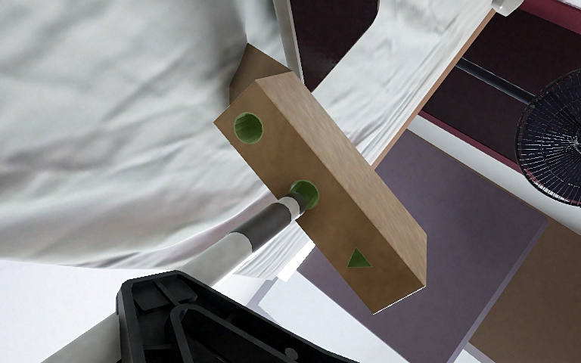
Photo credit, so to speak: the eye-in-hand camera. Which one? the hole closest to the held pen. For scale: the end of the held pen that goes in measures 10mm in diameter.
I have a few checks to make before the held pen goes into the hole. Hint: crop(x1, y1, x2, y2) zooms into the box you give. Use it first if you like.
crop(240, 150, 340, 250)
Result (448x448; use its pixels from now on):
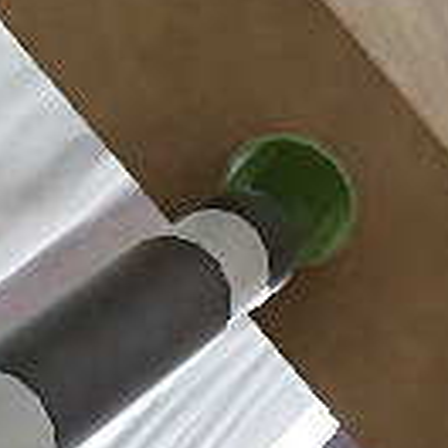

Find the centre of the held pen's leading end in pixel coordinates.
(247, 238)

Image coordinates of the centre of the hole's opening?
(287, 201)

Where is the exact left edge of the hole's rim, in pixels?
(223, 195)

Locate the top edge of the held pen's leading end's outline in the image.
(249, 182)

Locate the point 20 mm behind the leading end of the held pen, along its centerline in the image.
(156, 308)

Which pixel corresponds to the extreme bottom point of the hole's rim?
(286, 263)

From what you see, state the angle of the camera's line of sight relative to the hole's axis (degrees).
26

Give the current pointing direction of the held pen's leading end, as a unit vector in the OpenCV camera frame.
[0.35, -0.22, 0.91]

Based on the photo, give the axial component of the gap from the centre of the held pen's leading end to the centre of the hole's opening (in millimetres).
3

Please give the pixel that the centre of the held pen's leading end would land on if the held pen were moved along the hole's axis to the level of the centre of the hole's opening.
(257, 227)

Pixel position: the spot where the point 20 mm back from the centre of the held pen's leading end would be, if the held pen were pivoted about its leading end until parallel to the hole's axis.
(171, 330)

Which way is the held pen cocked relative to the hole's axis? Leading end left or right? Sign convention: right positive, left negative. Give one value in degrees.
3

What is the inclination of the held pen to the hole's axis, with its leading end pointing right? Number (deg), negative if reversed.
3

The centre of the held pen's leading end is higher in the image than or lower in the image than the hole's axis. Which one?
lower

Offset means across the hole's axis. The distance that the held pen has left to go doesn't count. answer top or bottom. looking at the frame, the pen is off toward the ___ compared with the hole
bottom

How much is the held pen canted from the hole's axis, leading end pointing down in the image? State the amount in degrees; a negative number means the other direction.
5

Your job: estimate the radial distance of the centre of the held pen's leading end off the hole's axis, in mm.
4
